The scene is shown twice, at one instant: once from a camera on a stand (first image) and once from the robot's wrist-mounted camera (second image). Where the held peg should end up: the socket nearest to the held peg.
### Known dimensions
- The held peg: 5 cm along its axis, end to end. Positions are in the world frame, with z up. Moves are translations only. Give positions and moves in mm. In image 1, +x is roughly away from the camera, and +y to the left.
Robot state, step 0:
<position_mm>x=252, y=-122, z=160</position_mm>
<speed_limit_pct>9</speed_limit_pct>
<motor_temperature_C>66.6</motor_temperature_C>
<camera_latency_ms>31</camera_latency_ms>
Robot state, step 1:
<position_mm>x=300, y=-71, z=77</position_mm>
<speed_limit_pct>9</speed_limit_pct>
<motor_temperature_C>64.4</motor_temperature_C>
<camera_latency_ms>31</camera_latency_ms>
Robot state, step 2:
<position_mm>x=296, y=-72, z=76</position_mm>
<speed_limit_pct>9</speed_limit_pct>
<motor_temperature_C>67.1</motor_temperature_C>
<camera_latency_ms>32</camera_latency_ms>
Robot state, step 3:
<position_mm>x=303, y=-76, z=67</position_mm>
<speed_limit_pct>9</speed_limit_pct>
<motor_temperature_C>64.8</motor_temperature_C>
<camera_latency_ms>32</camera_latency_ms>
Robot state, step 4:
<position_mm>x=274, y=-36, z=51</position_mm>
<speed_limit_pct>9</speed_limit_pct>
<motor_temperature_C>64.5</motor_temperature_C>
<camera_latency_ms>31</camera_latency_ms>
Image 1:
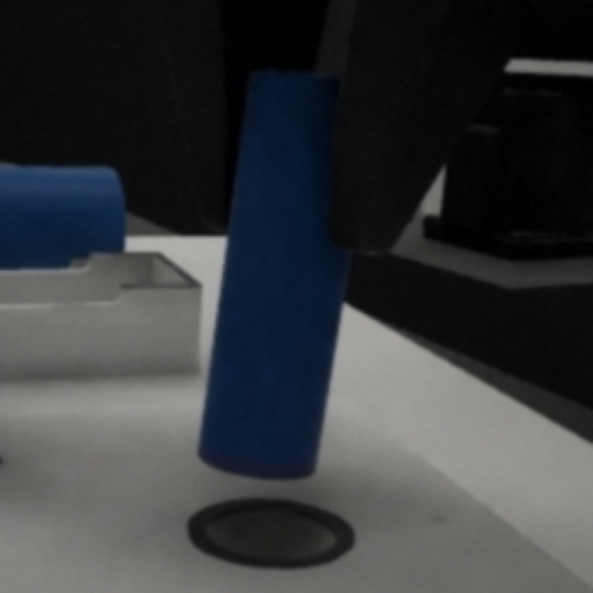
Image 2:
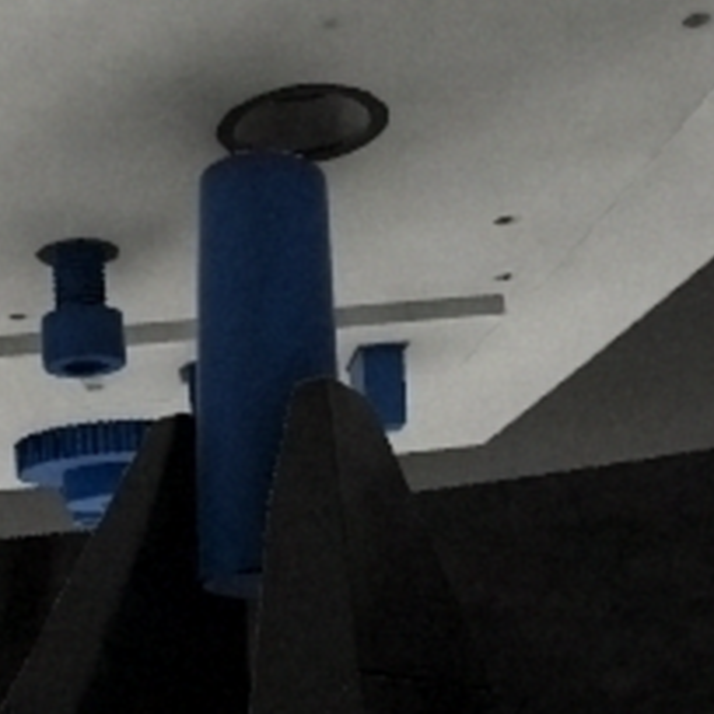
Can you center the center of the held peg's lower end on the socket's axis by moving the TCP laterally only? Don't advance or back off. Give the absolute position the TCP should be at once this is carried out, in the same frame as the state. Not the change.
x=269, y=-38, z=51
